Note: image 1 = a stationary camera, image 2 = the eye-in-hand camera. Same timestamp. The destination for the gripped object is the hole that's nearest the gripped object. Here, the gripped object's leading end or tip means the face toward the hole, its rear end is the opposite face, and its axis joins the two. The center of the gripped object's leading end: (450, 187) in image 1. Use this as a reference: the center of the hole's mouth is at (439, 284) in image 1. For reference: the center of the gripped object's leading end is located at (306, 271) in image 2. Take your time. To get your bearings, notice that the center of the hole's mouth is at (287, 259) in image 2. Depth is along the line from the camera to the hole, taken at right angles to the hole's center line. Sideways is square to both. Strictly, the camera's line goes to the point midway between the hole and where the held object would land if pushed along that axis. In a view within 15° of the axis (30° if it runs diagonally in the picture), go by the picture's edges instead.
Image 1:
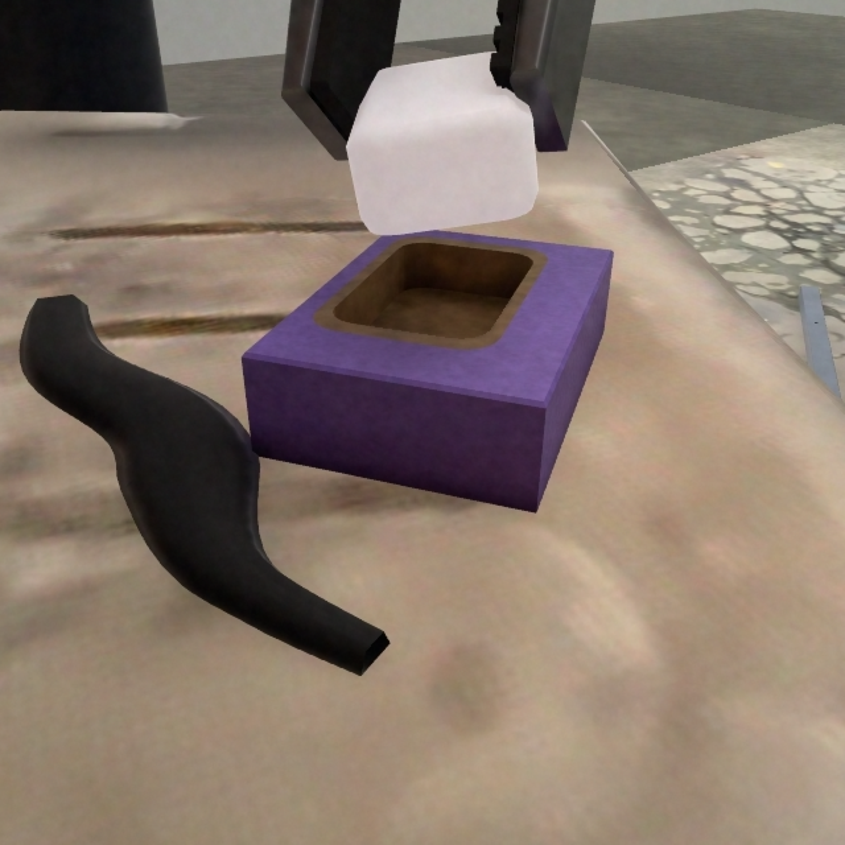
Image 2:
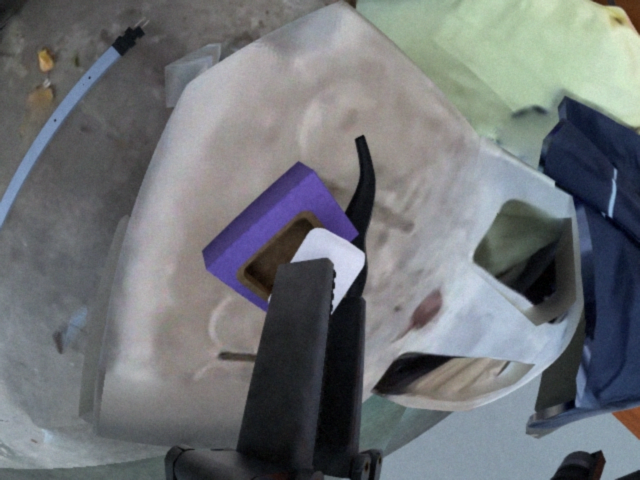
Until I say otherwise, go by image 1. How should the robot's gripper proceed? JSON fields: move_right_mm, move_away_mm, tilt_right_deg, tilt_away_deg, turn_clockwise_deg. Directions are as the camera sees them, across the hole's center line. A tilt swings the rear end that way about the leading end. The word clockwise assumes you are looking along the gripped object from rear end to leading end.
{"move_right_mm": -1.6, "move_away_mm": 5.0, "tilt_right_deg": 9, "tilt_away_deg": 4, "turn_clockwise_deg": 17}
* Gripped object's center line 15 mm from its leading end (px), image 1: (437, 91)
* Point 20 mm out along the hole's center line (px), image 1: (441, 170)
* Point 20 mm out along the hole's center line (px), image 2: (304, 283)
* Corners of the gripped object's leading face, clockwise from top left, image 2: (311, 223), (347, 241), (302, 310), (263, 303)
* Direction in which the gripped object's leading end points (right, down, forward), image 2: [-0.58, -0.45, 0.68]
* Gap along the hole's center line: 18.6 mm
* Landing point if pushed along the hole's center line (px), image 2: (290, 250)
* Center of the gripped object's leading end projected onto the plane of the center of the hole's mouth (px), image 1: (448, 295)
